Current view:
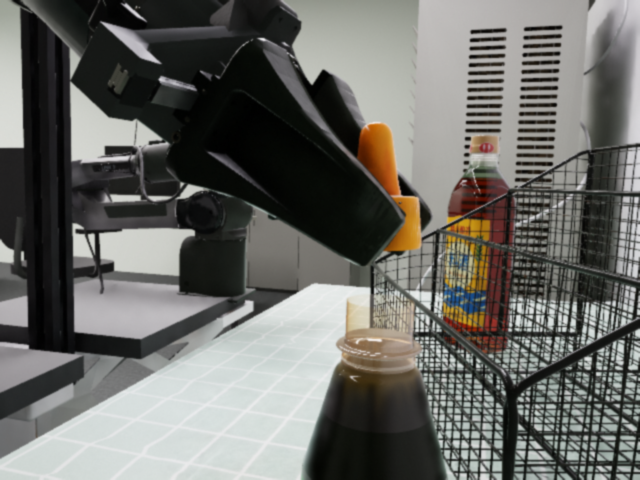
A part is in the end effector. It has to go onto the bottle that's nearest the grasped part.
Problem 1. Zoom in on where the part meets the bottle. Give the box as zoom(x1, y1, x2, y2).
zoom(200, 40, 550, 390)
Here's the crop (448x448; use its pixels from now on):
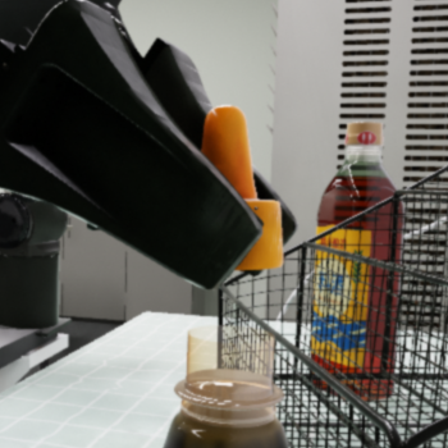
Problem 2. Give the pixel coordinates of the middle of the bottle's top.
(229,380)
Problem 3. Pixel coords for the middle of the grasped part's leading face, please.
(226,265)
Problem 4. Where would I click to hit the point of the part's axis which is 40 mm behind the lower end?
(225,122)
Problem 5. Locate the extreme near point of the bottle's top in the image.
(228,393)
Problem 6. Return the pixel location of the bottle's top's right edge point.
(274,382)
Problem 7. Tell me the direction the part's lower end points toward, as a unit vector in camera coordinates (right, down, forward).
[0.01, 1.00, 0.06]
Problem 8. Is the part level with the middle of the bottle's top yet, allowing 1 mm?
no
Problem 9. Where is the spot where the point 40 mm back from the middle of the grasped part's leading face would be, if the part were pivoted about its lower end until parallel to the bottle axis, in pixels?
(231,121)
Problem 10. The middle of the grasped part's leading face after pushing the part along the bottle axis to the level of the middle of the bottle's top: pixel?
(222,384)
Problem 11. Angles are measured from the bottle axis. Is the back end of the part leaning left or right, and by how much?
Left, 2.5°
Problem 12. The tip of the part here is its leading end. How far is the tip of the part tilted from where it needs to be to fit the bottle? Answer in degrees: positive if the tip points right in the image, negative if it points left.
+2.5°
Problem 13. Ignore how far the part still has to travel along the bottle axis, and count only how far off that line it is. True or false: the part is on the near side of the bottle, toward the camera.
True
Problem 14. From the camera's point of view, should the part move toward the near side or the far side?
Toward the far side.
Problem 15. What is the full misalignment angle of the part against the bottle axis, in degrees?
2.9°
